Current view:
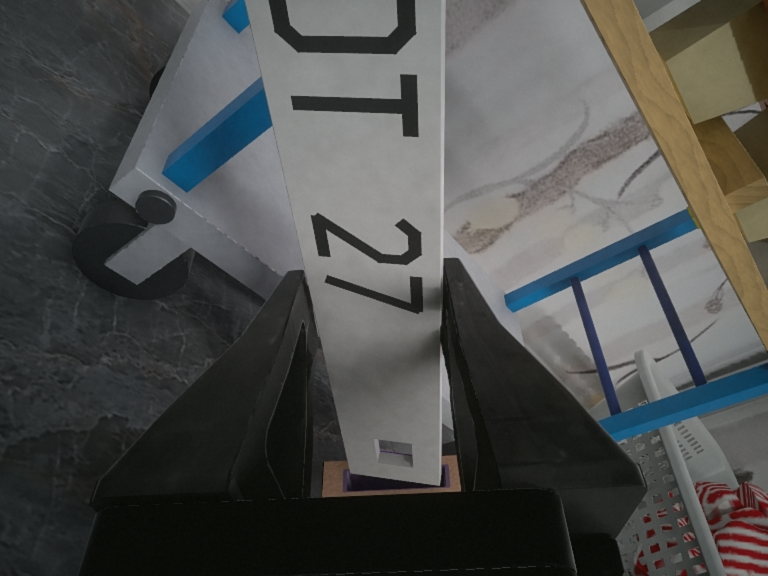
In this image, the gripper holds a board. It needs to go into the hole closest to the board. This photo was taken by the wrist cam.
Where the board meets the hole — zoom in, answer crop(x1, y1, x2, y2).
crop(300, 240, 560, 500)
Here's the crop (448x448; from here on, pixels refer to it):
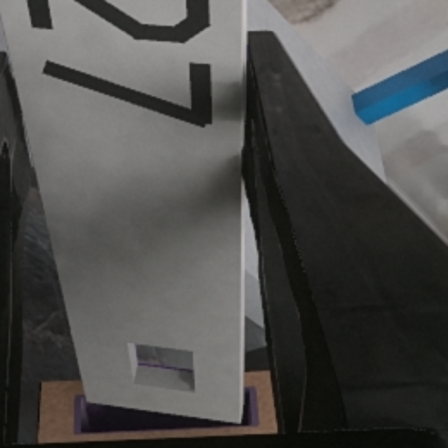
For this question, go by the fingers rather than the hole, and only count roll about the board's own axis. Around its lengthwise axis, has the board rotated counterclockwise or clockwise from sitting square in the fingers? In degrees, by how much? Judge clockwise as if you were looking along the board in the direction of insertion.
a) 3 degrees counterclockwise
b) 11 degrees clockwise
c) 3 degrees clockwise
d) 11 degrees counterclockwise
b
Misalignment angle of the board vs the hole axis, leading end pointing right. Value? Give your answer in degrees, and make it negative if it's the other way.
-1
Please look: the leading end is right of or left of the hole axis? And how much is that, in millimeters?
0.0 mm
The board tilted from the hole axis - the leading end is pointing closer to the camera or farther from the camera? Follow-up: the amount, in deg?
1 degree closer
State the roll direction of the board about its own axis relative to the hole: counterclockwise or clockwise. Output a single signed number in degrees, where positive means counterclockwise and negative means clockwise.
-11
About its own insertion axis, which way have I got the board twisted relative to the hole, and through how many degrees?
Clockwise, through 11 degrees.
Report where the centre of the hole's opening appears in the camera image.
(165, 410)
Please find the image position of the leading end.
(164, 402)
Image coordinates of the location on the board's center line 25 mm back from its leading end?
(158, 344)
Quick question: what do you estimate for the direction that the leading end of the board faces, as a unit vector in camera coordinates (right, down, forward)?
[0.06, 0.69, 0.72]
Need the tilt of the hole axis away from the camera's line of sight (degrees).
25
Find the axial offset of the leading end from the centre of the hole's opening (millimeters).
4.4
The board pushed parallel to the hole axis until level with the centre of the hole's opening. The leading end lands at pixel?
(165, 411)
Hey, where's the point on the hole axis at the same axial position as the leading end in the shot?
(164, 401)
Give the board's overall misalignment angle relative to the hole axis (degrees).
1
